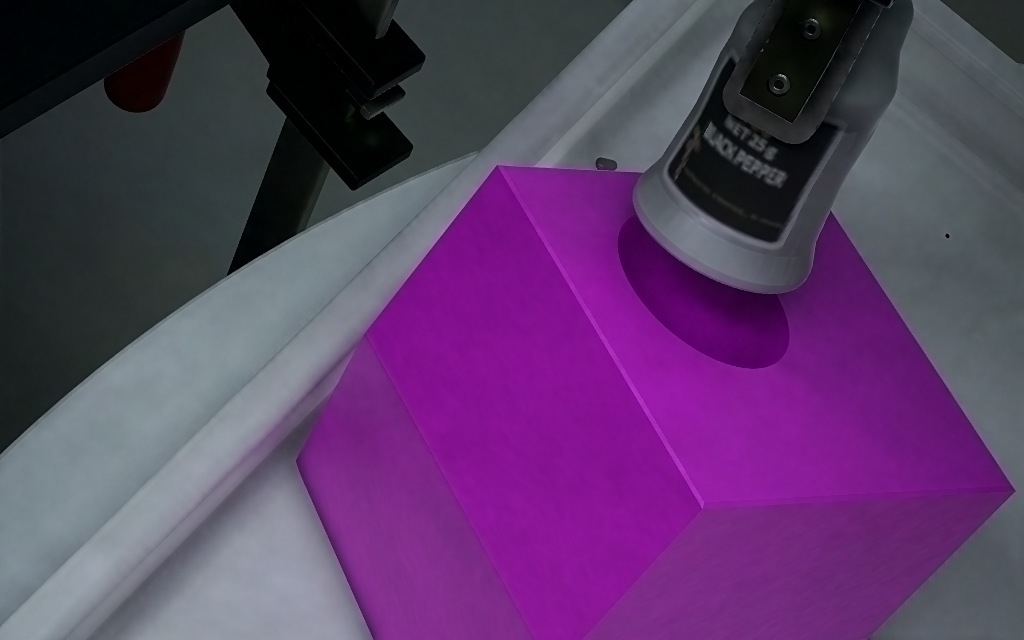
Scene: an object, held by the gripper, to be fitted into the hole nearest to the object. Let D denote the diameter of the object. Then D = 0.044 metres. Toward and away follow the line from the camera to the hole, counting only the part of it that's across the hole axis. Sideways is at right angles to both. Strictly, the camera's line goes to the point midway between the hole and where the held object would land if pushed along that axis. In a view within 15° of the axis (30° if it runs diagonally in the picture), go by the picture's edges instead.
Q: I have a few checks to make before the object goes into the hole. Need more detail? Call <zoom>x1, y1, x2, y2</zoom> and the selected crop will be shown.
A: <zoom>450, 40, 880, 470</zoom>
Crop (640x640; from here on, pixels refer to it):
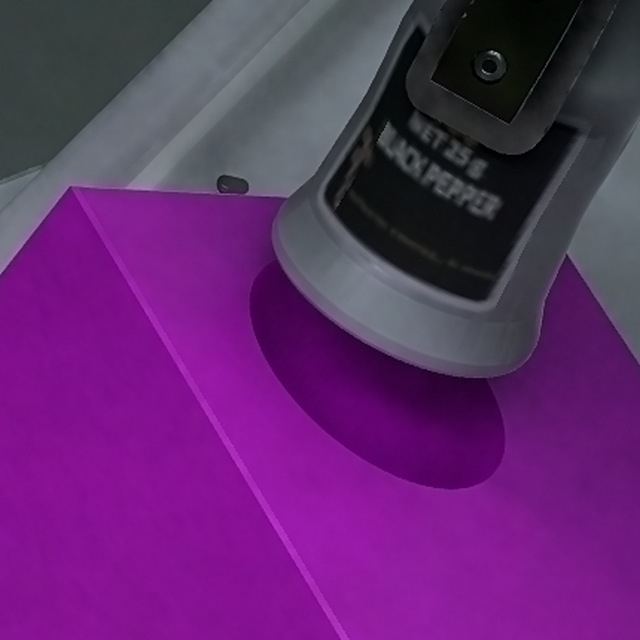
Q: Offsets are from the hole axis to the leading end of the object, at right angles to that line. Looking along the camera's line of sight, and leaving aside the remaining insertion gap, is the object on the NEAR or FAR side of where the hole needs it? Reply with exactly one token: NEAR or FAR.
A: FAR
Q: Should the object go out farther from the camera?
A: No
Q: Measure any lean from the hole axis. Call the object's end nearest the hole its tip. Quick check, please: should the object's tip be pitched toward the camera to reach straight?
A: No
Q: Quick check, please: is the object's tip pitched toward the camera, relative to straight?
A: Yes
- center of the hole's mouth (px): [378, 370]
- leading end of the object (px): [400, 290]
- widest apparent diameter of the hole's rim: 309 px
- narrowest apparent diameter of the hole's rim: 158 px
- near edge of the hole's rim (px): [326, 431]
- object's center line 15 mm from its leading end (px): [443, 212]
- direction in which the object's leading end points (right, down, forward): [-0.40, 0.77, 0.49]
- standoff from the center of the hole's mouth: 12.7 mm
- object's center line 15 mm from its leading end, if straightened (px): [457, 224]
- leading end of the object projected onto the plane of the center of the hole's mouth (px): [353, 345]
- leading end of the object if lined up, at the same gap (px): [425, 315]
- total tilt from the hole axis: 11°
